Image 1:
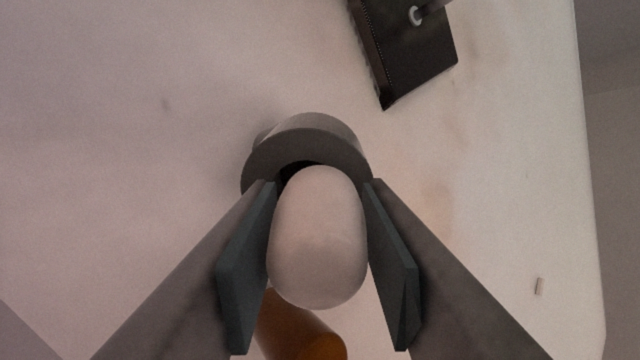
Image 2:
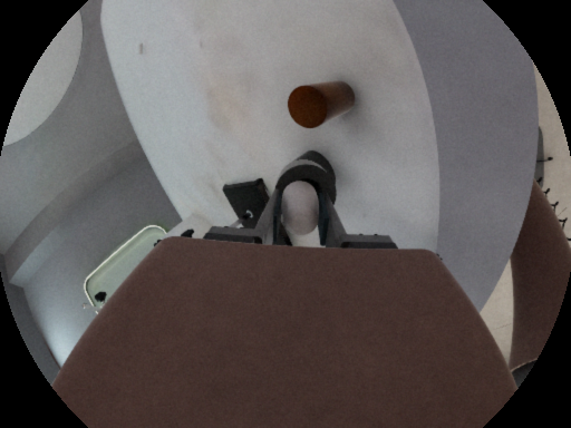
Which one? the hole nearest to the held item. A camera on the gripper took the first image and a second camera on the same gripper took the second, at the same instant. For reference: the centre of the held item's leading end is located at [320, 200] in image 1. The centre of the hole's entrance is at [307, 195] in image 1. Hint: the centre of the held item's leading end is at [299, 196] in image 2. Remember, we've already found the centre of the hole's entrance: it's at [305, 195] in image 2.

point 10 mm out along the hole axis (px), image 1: [304, 208]
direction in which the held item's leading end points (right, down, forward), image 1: [0.02, -0.30, 0.95]
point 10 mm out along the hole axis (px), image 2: [306, 199]
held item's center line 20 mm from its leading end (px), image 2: [300, 207]
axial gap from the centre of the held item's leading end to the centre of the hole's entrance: 4.3 mm
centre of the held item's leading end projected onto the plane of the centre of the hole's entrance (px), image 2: [299, 195]
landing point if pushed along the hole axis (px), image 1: [320, 195]
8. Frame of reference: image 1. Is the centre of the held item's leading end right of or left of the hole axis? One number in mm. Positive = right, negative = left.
5.6
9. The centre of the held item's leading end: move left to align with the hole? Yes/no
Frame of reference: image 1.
yes
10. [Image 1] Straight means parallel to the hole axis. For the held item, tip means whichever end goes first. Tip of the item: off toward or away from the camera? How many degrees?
Away, 7°
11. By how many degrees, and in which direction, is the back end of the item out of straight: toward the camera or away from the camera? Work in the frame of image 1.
7°, toward the camera
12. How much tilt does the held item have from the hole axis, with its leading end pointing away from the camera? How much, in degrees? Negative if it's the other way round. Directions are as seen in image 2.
-7
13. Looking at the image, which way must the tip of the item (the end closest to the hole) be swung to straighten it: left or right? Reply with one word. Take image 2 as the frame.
left
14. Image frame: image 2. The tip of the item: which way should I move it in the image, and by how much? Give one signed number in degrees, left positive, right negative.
3°
